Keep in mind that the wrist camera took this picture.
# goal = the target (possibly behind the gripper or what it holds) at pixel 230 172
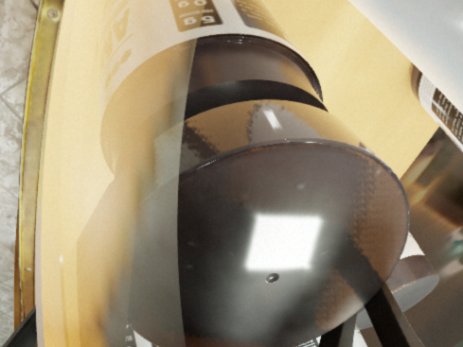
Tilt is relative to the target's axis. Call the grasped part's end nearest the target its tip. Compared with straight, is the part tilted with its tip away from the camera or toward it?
It's tilted with its tip away from the camera.
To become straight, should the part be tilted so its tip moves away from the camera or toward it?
It should be tilted so its tip moves toward the camera.
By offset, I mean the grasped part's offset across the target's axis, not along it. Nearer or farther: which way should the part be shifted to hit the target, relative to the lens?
Nearer
